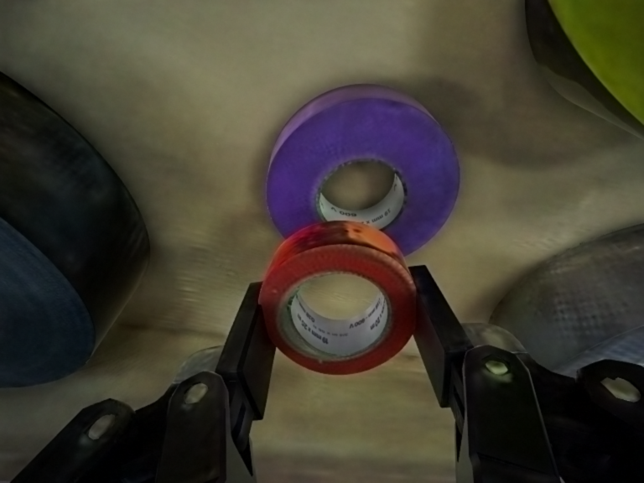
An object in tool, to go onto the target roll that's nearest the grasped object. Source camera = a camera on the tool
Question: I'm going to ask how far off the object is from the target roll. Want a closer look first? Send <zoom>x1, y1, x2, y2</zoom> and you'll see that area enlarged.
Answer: <zoom>180, 70, 530, 420</zoom>
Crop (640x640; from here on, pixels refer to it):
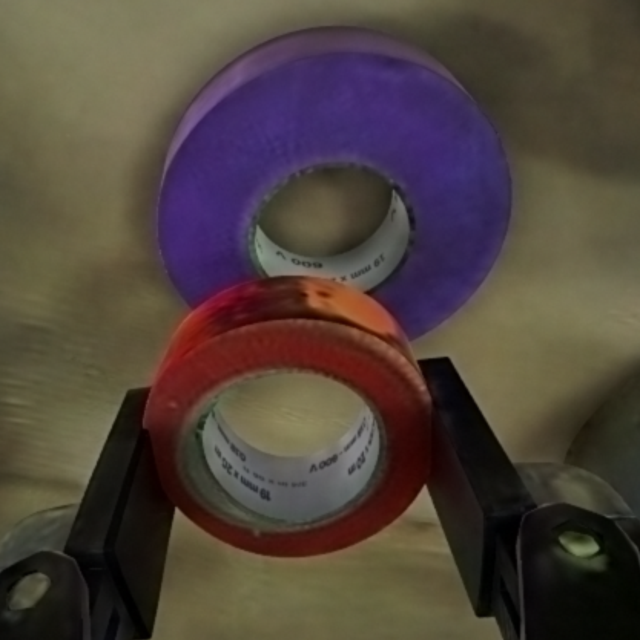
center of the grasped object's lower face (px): (289, 394)
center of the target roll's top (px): (333, 241)
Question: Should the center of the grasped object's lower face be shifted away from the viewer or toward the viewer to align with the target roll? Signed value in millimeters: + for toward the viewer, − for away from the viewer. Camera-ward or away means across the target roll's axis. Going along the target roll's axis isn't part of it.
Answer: 18.7
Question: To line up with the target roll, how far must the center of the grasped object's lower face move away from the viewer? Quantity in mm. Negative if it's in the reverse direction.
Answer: -18.7
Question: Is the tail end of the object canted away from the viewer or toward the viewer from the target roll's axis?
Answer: toward
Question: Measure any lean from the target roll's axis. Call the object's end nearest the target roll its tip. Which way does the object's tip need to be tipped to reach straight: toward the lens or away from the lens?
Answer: Toward the lens, by 13°.
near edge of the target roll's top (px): (320, 54)
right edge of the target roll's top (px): (515, 219)
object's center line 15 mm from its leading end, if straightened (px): (292, 458)
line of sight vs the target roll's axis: 33°
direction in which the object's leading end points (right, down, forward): [0.02, -0.45, 0.89]
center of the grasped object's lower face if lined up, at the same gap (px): (347, 317)
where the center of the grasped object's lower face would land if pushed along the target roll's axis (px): (284, 315)
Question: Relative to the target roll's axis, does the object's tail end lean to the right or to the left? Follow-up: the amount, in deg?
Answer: right, 1°
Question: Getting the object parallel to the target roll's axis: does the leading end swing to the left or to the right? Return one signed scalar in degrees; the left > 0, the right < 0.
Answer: -1
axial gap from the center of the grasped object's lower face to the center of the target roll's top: 24.5 mm
